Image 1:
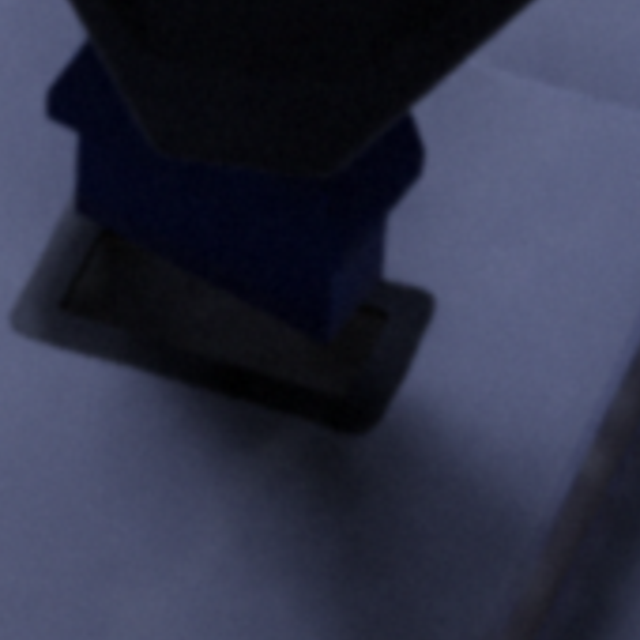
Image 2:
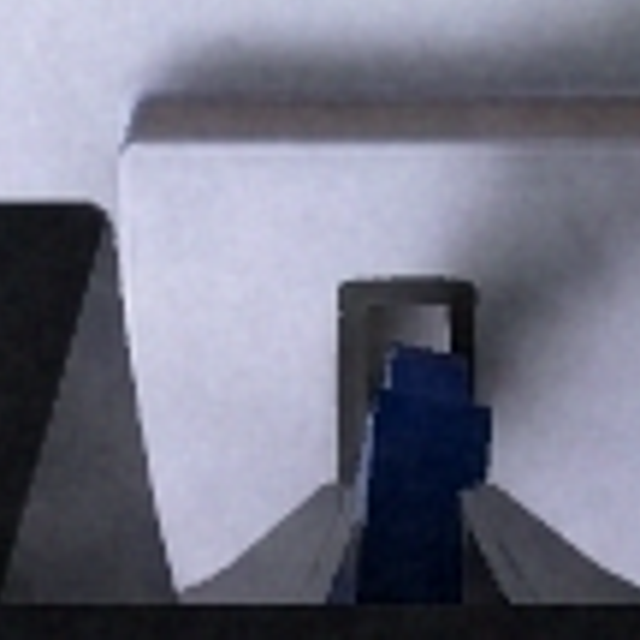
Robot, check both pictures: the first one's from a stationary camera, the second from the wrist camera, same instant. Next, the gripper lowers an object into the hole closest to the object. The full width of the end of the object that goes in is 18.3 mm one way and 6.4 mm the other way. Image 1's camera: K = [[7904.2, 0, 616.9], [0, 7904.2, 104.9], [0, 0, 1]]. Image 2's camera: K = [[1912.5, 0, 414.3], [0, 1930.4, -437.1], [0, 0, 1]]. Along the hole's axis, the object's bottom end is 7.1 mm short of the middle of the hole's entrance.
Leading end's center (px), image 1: (228, 244)
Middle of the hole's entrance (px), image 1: (223, 311)
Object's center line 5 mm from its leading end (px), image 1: (231, 192)
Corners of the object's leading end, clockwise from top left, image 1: (131, 144), (383, 277), (326, 345), (73, 211)
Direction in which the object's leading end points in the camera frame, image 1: [-0.08, 0.64, 0.77]
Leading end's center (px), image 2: (410, 450)
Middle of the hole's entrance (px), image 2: (406, 405)
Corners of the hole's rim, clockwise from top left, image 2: (364, 304), (450, 304), (447, 505), (363, 504)
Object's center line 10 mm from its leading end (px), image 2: (409, 523)
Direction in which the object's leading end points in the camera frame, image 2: [0.00, -0.12, 0.99]
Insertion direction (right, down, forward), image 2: [-0.01, -0.18, 0.98]
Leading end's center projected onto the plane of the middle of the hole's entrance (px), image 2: (409, 399)
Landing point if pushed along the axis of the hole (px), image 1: (231, 317)
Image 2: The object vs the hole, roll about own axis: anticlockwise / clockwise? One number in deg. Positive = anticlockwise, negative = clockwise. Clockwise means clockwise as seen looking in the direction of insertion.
-10.1
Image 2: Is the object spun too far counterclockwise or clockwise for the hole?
Clockwise
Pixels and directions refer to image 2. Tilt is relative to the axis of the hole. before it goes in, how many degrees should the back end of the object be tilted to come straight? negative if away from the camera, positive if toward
-3.7°
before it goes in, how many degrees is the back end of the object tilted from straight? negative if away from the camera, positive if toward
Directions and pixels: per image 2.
+3.7°
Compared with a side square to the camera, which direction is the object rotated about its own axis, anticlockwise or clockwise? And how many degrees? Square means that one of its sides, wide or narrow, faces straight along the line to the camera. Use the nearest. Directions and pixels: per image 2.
9.8 deg clockwise
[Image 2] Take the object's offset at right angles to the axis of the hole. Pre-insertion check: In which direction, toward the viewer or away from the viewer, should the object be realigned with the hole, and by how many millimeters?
Away from the viewer, 1 mm
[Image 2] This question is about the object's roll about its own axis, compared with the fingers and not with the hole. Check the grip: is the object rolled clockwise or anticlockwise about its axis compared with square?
Clockwise
